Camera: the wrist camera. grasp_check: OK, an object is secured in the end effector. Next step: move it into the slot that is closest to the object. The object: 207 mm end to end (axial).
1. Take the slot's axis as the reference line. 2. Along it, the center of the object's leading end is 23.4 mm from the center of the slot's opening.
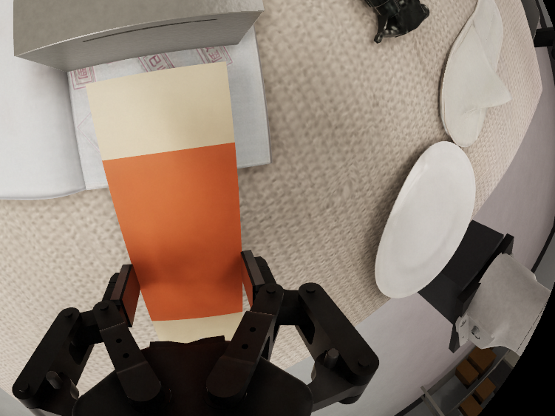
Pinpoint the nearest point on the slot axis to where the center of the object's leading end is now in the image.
(154, 72)
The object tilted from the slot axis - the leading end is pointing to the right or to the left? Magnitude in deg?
Left, 1°
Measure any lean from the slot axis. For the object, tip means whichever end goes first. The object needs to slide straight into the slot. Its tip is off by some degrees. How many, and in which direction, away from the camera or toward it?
10 degrees, toward the camera.
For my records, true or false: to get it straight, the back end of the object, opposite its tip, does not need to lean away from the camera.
True
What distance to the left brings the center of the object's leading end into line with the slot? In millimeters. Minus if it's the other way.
0.0
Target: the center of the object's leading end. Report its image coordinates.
(153, 71)
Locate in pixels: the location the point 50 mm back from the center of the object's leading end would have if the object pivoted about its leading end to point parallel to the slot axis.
(168, 176)
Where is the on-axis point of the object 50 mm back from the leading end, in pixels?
(170, 171)
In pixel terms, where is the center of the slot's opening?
(148, 27)
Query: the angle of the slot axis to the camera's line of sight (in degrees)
71°
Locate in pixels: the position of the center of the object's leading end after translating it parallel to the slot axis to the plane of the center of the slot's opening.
(147, 24)
